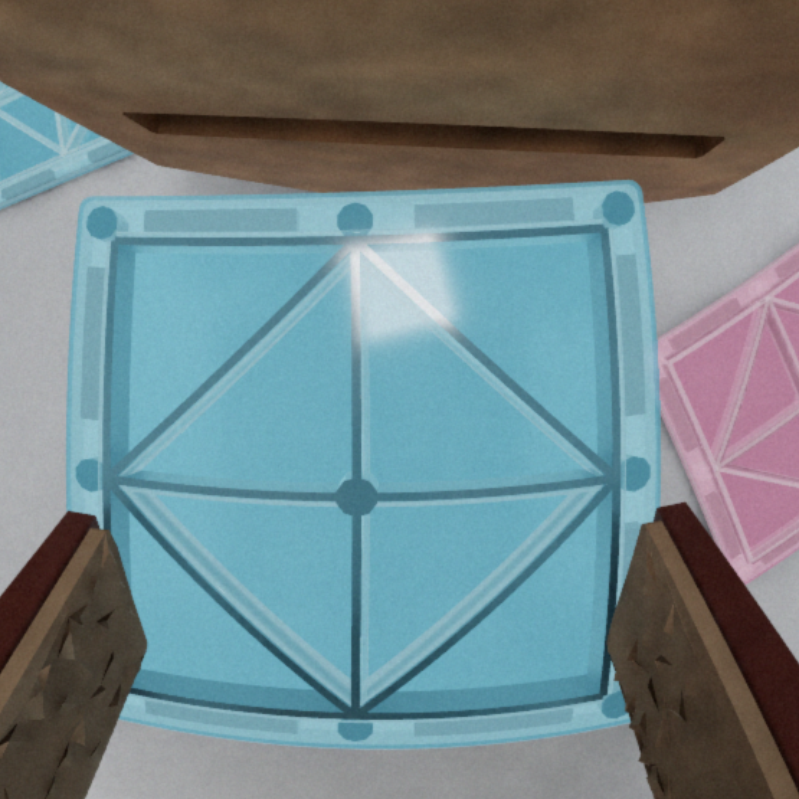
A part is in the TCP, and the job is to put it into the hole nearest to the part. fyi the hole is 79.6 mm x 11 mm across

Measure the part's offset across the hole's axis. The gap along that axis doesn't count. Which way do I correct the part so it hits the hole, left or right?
right
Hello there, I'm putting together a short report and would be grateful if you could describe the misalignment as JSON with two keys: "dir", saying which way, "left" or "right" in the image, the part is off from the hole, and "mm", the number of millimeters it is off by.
{"dir": "left", "mm": 6.7}
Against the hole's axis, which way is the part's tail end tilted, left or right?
Right
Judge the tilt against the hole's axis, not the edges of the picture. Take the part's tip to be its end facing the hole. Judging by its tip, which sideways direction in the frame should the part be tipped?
Right
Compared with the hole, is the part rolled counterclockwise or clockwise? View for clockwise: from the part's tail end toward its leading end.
Clockwise
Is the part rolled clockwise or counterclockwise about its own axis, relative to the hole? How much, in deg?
6° clockwise
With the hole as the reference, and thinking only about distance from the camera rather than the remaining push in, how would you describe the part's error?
Further from the camera than the target
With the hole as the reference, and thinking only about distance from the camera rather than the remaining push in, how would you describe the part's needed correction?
Closer to the camera
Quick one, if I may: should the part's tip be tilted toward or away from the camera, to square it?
Toward
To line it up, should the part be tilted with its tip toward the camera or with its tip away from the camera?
Tilt it 5° with its tip toward the camera.
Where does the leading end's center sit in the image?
(355, 196)
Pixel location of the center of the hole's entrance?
(413, 135)
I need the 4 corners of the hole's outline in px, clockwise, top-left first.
(118, 112), (728, 136), (699, 158), (154, 133)
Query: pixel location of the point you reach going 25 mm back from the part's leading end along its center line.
(357, 394)
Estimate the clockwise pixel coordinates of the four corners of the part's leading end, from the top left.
(82, 195), (637, 178), (622, 190), (100, 205)
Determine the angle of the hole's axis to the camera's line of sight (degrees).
74
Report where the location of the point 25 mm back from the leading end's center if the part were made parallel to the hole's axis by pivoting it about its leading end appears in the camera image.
(335, 391)
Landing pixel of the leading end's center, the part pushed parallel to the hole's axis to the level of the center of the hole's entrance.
(361, 135)
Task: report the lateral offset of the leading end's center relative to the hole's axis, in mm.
6.9
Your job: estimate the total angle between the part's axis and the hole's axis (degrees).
8
